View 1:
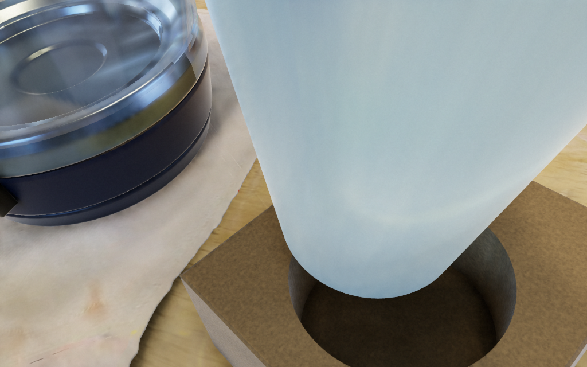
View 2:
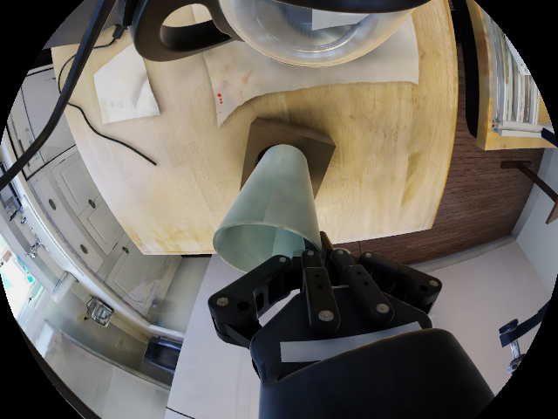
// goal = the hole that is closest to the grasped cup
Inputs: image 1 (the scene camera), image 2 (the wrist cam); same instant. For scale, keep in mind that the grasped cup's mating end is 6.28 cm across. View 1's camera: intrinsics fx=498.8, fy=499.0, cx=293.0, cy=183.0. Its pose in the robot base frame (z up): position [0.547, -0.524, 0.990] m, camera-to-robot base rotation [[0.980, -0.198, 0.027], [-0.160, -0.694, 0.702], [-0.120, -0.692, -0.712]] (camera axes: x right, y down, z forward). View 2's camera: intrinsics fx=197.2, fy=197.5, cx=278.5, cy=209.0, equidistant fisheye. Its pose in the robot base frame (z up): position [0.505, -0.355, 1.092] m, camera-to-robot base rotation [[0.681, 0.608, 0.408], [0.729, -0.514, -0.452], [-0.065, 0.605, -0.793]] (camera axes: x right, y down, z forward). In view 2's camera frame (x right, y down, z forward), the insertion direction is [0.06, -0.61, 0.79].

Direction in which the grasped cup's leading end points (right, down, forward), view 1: [0.01, 0.58, 0.81]
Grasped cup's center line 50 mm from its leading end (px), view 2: (279, 190)

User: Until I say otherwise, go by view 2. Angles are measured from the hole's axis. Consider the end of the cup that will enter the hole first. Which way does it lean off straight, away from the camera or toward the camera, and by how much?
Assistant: Toward the camera, 10°

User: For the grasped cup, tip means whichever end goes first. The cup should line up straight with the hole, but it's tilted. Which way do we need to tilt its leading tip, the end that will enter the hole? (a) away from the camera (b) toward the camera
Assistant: a

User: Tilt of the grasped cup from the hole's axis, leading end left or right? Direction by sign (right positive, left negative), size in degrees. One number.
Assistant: 3
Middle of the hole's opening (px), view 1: (397, 270)
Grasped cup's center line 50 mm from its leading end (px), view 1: (394, 98)
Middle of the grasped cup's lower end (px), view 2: (284, 163)
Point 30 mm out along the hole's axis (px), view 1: (401, 205)
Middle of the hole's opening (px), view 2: (279, 168)

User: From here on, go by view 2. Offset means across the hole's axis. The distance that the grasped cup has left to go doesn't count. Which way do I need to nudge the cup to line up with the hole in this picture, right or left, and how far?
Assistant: Left, 5.2 mm
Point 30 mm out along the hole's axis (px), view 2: (278, 179)
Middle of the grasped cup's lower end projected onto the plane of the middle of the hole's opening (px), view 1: (369, 239)
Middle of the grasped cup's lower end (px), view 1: (369, 215)

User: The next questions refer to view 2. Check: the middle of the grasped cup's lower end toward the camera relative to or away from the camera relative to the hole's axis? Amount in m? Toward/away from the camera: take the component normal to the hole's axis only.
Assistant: Toward, 0.0135 m

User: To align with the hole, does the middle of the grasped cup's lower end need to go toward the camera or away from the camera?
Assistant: Away
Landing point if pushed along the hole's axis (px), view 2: (285, 159)

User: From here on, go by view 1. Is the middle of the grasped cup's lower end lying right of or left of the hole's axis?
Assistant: Left
